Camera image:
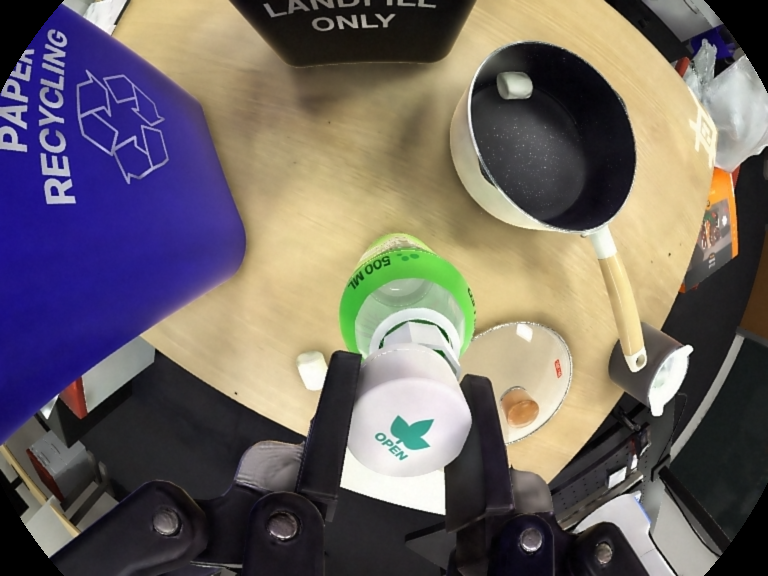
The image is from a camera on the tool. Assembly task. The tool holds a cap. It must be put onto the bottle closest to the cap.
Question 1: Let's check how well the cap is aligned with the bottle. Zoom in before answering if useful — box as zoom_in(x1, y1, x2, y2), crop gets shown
zoom_in(280, 290, 490, 500)
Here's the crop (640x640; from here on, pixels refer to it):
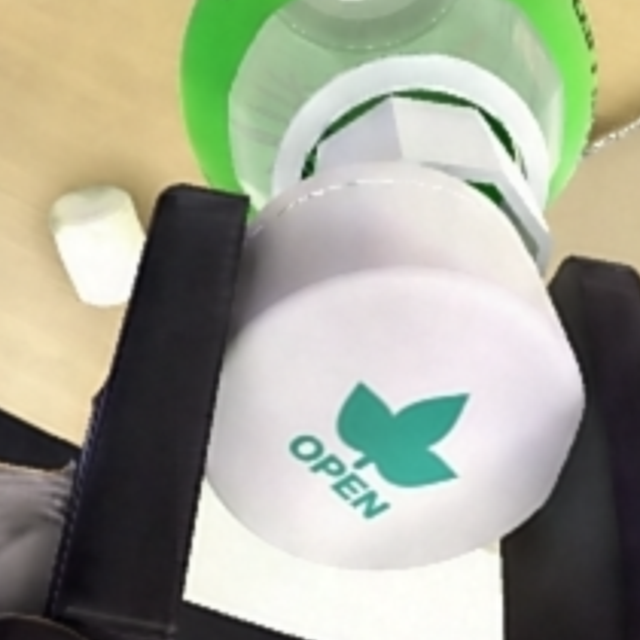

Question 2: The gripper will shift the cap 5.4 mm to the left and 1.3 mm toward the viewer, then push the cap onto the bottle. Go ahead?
Not yet. That move goes the wrong way. Swing the cap's tail end 3 degrees away from the viewer, pivoting on its leading end. Move the cap 5.4 mm to the right and 1.3 mm toward the viewer. Then push it straight on.
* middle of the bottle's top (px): (428, 272)
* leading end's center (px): (376, 308)
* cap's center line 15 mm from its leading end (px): (388, 399)
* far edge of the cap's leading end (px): (395, 430)
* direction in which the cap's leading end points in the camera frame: [0.00, -0.17, 0.99]
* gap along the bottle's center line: 2.9 mm
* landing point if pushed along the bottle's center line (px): (374, 292)
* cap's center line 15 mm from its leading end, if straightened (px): (384, 407)
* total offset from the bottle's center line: 5.5 mm
